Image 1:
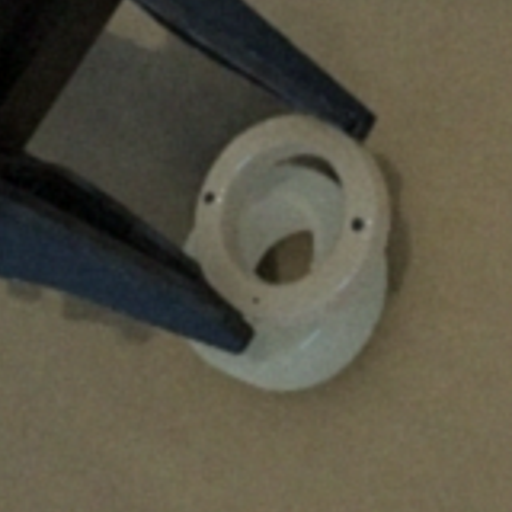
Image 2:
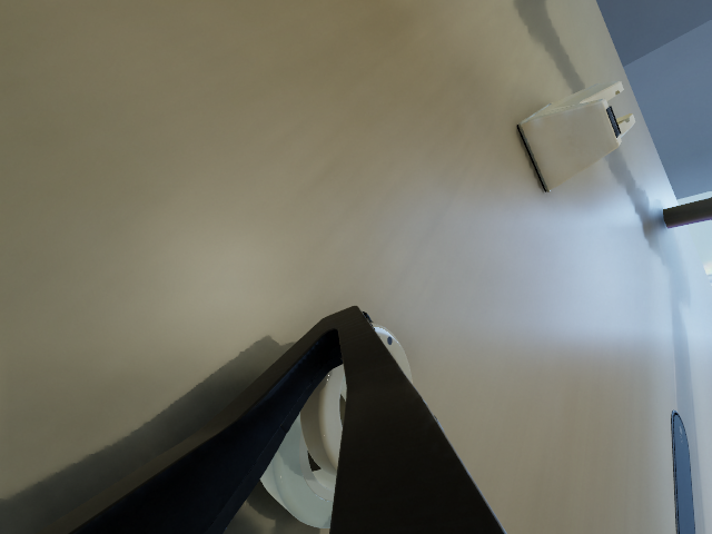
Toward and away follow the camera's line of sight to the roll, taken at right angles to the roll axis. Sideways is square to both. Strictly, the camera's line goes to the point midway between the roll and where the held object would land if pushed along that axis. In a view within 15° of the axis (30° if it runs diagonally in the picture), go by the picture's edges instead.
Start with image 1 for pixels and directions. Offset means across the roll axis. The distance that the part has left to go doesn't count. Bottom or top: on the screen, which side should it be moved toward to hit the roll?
bottom
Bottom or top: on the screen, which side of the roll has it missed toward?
top
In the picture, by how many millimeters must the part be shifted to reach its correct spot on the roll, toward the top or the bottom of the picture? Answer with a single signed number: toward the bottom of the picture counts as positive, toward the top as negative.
+10.5 mm
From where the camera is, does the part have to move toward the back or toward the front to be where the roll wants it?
back
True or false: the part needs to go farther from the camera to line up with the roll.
True
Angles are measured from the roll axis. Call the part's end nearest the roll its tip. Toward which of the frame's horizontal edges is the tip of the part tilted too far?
Toward the top edge
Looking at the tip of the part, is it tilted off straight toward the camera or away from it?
Away
